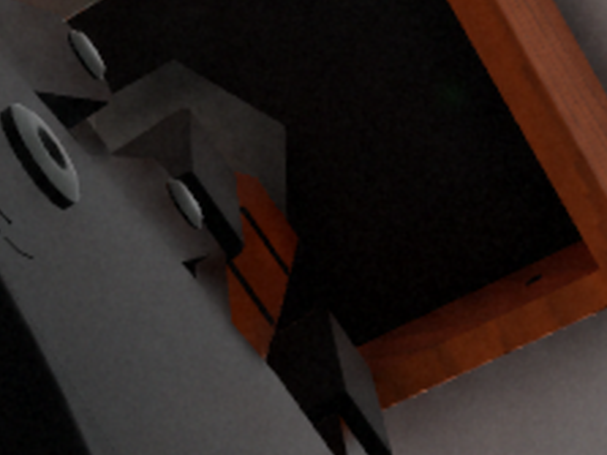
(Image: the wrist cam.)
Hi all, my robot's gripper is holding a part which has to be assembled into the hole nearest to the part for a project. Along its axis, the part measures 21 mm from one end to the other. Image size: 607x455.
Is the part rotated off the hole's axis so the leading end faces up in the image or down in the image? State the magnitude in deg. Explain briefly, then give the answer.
Leading end at (202, 244)
10 mm back along its center line: (179, 304)
If it were straight, that would be at (169, 288)
The difference has a component of 15.4 px down in the image
At about 12.02 px/mm, that's 15.4 / 12.02 = 1.3 mm
Its tail end leans asin(1.3 / 10) = 7° that way, so its leading end points up in the image
So: Up, 7°
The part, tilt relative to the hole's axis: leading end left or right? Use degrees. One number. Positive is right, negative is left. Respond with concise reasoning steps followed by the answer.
Leading end at (202, 244)
10 mm back along its center line: (179, 304)
If it were straight, that would be at (169, 288)
The difference has a component of 10.0 px right
At about 12.55 px/mm, that's 10.0 / 12.55 = 0.8 mm
Its tail end leans asin(0.8 / 10) = 5° that way, so its leading end points left
So: -5
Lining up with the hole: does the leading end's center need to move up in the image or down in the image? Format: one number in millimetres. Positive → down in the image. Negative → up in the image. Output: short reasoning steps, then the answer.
Leading end at (202, 244), hole at (179, 182)
Gap along the axis ≈ 2.0 mm
Pushed straight in, it lands at (208, 236)
Its miss has a component of 51.1 px down in the image
Scale that way ≈ 11.46 px/mm
Offset = 51.1 / 11.46 = 4.5 mm
So: -4.5
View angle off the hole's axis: 24°
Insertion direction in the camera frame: [0.26, -0.37, 0.89]
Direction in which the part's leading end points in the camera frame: [0.18, -0.49, 0.85]
